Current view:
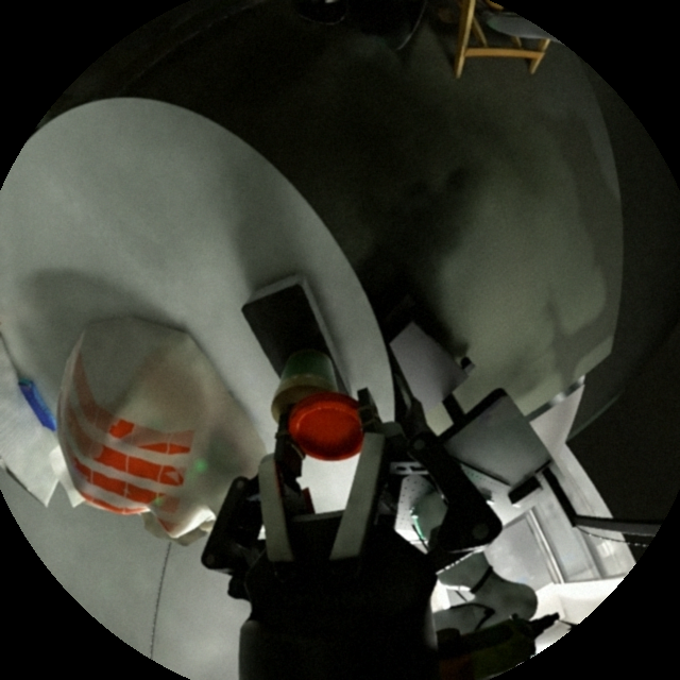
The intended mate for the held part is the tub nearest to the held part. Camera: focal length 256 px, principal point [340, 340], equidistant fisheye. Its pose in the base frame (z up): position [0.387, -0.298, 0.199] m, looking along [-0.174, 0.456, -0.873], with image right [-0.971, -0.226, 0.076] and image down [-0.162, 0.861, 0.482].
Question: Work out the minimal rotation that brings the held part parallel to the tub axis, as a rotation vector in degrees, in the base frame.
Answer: [-7, -8, 0]
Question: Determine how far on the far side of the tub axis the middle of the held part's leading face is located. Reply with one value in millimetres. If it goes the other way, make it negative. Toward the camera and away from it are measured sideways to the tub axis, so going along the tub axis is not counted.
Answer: 2.4
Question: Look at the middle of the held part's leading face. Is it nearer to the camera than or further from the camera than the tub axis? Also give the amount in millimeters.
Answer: Further, 2.4 mm
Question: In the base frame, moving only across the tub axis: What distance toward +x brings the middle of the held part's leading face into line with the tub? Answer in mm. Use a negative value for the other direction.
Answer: 14.6
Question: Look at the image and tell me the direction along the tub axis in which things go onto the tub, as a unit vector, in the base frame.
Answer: [0.00, 0.00, -1.00]
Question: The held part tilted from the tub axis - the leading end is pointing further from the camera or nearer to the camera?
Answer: Further
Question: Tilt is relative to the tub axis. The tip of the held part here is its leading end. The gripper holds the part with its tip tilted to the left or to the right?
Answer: The tip is tilted to the right.
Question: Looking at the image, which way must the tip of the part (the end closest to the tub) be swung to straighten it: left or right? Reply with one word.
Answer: left
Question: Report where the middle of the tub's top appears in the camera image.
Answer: [306, 413]
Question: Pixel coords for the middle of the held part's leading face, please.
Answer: [330, 426]
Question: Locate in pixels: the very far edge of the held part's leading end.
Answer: [329, 455]
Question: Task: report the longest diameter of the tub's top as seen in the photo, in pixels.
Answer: 72 px
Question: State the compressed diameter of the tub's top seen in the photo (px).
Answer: 50 px
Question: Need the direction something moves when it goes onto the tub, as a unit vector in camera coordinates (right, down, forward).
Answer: [-0.08, -0.48, 0.87]
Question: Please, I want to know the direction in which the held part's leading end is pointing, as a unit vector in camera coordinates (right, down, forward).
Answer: [0.03, -0.34, 0.94]
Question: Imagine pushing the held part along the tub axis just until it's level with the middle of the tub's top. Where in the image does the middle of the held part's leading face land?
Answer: [329, 415]
